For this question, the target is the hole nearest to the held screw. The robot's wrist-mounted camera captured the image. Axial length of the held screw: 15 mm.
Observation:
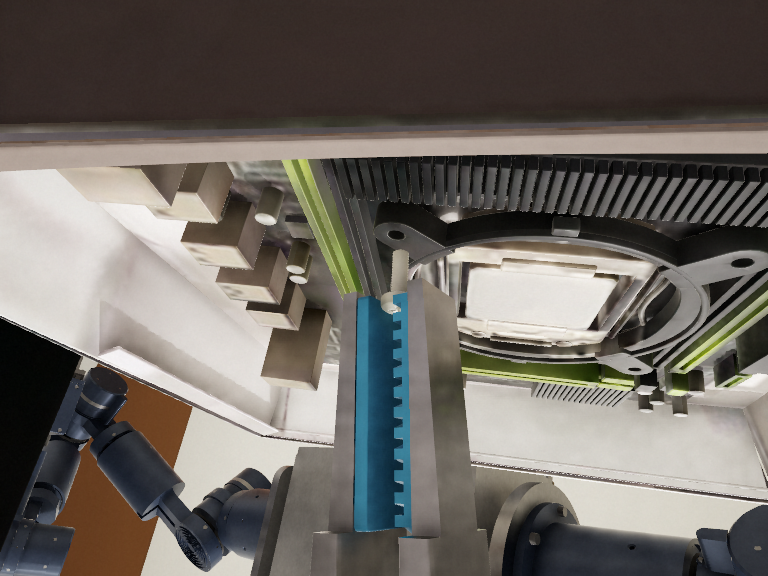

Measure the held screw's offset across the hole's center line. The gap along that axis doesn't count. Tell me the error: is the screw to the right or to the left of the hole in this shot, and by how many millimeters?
To the right, 1.8 millimeters
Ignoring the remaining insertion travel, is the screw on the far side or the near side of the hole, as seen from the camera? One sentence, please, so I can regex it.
It is on the near side.
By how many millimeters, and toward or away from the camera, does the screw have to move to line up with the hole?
2.0 mm away from the camera.
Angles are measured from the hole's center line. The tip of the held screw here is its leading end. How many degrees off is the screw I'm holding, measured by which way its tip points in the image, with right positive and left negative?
-6°
